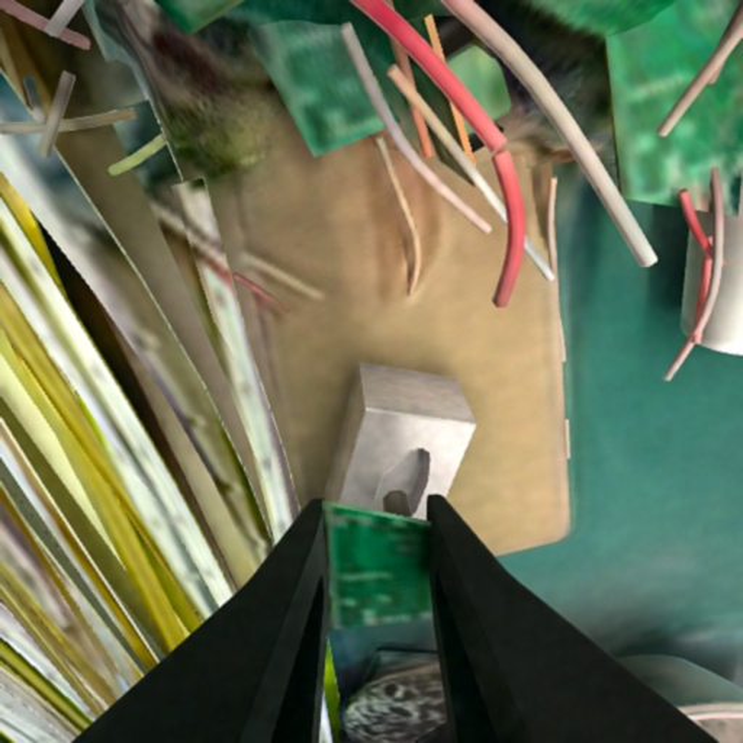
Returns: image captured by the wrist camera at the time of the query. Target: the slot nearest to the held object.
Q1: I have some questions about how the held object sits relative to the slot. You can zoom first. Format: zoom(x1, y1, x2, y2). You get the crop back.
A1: zoom(240, 390, 500, 650)
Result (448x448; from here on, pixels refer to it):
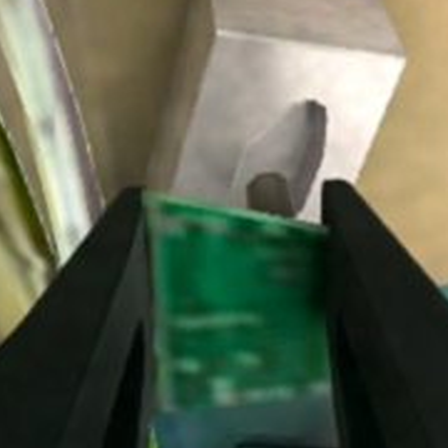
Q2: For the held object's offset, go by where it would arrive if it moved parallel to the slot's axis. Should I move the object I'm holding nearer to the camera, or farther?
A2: I should move it farther.
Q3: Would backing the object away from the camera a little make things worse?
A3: No
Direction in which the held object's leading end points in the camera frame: [-0.08, -0.50, 0.86]
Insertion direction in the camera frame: [-0.09, -0.51, 0.85]
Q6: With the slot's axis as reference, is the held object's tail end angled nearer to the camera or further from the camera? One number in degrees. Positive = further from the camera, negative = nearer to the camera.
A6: -1
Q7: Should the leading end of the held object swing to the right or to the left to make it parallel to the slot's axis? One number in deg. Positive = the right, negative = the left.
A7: 0
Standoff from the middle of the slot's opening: 13.8 mm
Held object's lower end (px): x=235, y=248
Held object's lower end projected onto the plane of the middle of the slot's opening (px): x=226, y=173
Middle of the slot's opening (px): x=273, y=180
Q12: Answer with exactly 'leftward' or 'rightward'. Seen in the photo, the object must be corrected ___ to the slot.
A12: rightward
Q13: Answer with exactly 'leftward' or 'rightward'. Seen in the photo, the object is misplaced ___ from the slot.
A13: leftward
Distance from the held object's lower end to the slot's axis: 7.3 mm
